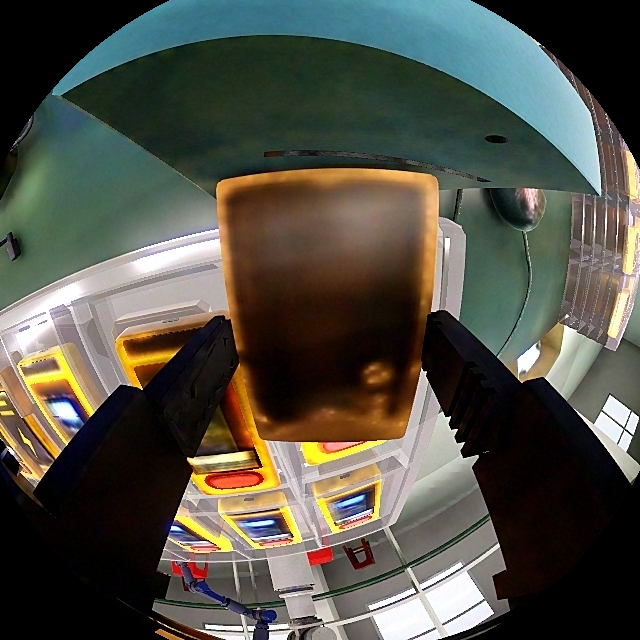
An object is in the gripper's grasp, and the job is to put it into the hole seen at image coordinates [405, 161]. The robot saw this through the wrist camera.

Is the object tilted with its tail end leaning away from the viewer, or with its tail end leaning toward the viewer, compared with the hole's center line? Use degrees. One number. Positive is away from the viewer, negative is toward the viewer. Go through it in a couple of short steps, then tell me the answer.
Leading end at [326, 169]
50 mm back along its center line: [331, 357]
If it were straight, that would be at [334, 356]
The difference has a component of 1.0 px toward the viewer
At about 1.91 px/mm, that's 1.0 / 1.91 = 0.5 mm
Its tail end leans asin(0.5 / 50) = 1° that way, so its leading end points away from the viewer
Answer: -1

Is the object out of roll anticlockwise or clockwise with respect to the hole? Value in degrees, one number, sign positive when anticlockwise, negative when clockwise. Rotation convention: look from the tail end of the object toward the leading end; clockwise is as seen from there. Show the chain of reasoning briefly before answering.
Across its leading end, its midline runs from [218, 181] to [435, 175]
Matched to the hole, that would run from [208, 176] to [420, 179]
So it's rolled about 17° anticlockwise
Answer: 17

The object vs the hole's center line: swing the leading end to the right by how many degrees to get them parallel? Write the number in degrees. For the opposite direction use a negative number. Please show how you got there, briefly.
Leading end at [326, 169]
50 mm back along its center line: [331, 357]
If it were straight, that would be at [334, 356]
The difference has a component of 3.2 px to the left
At about 3.46 px/mm, that's 3.2 / 3.46 = 0.9 mm
Its tail end leans asin(0.9 / 50) = 1° that way, so its leading end points to the right
Answer: -1

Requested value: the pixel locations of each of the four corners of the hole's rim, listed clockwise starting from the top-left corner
[281, 151], [486, 179], [477, 180], [279, 156]

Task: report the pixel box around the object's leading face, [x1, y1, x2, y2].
[216, 175, 437, 181]

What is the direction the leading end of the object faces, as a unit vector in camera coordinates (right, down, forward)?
[-0.03, -0.92, -0.39]

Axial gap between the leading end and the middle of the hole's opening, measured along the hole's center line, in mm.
1.6 mm

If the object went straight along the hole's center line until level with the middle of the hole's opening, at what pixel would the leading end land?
[326, 163]
